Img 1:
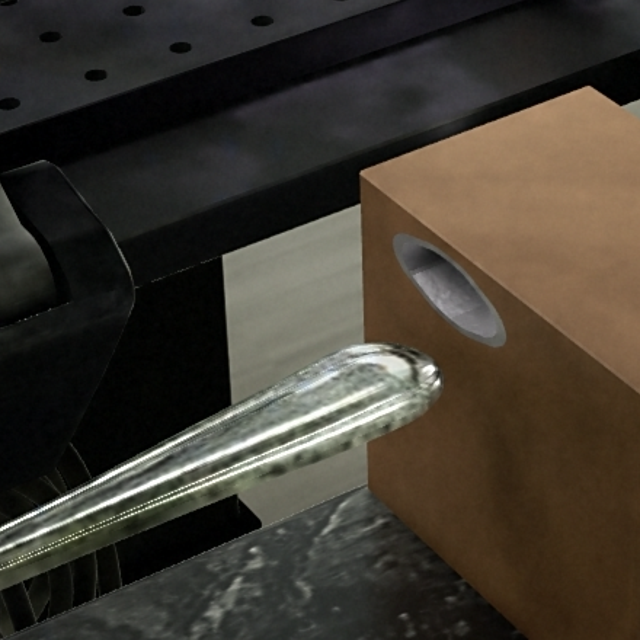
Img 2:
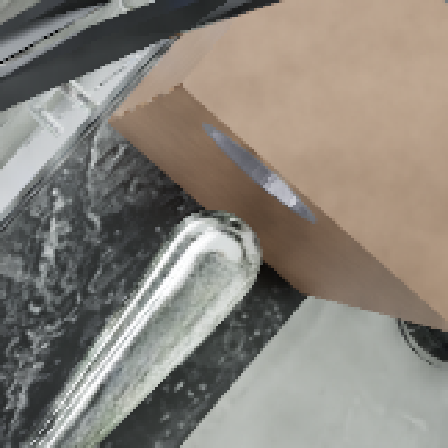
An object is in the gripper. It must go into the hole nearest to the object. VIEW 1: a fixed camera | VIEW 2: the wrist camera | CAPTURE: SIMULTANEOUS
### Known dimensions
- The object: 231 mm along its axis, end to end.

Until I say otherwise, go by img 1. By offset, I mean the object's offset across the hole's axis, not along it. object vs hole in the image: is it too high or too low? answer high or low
low

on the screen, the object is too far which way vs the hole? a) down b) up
a

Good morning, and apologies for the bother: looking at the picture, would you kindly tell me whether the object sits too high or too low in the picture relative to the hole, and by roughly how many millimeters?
Too low, by 10 mm
